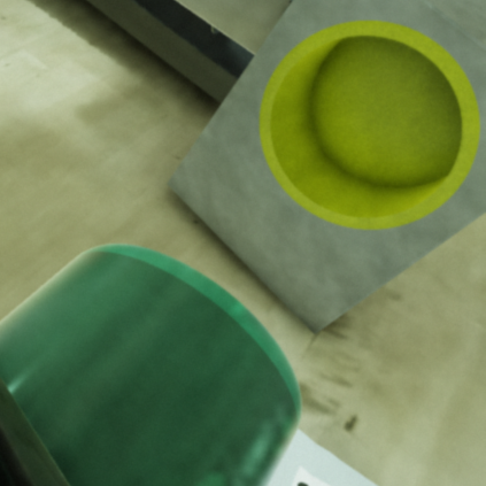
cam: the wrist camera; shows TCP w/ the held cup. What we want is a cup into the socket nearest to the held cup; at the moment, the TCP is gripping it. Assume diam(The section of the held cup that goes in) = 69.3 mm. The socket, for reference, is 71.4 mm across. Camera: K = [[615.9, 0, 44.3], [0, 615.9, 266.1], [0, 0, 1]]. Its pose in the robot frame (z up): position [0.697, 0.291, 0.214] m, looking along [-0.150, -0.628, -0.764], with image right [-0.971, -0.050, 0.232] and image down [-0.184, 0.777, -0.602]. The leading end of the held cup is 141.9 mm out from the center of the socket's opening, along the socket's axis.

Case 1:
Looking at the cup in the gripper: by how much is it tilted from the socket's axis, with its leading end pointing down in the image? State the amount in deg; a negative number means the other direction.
-15.3
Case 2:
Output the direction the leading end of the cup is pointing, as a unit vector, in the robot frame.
[-0.58, -0.78, 0.23]
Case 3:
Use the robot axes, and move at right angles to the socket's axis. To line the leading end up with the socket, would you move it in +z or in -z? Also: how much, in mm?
-z, 5 mm
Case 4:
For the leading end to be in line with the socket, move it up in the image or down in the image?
up
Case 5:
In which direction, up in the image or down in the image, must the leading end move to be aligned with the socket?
up
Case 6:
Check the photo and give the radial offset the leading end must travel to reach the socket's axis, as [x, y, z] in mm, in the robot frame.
[14.9, -14.9, -5.0]
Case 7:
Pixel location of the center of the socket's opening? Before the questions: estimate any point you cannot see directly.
(355, 132)
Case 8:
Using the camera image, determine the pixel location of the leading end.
(178, 342)
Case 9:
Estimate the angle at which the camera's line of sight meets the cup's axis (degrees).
63.0 degrees
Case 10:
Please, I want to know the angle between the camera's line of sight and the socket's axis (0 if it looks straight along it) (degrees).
28.2 degrees
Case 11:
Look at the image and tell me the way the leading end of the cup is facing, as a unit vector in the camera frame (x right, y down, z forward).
[0.65, -0.64, 0.40]
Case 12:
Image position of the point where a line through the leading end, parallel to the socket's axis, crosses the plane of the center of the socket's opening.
(410, 156)
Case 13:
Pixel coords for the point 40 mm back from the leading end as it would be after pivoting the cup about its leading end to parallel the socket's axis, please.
(62, 435)
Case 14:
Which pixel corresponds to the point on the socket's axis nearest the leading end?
(112, 293)
